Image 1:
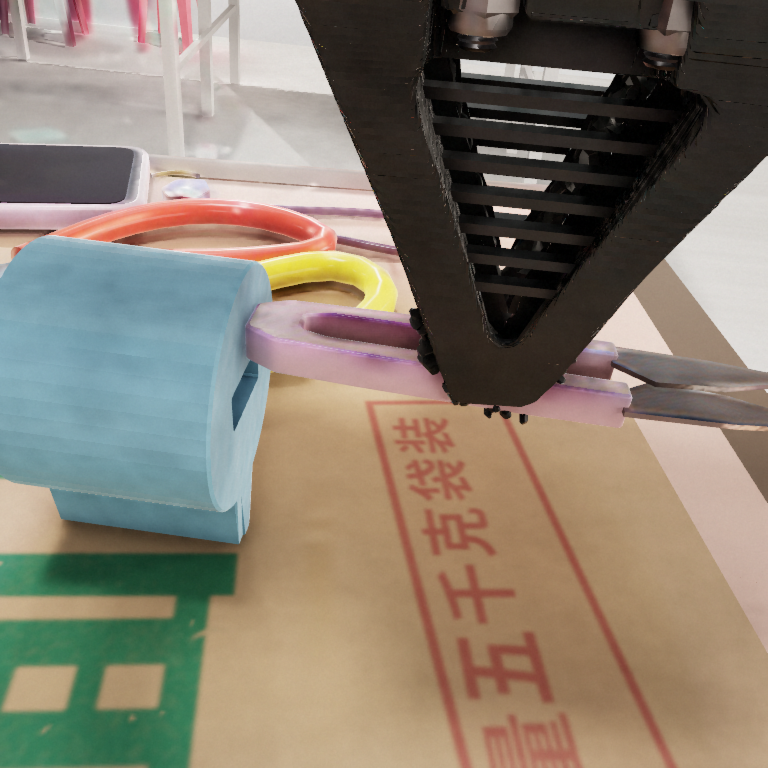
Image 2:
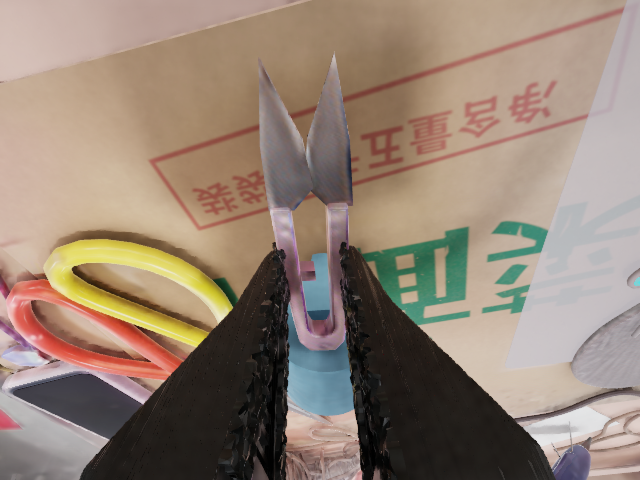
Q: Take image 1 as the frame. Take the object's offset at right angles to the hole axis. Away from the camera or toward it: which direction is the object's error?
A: Toward the camera.

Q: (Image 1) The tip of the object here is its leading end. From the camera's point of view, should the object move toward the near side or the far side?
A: Toward the far side.

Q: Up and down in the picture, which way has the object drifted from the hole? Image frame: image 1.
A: Up

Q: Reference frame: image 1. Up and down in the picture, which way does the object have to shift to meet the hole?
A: Down

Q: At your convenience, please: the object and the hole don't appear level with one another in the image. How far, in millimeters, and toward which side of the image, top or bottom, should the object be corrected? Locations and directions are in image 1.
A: Toward the bottom, 10.9 mm
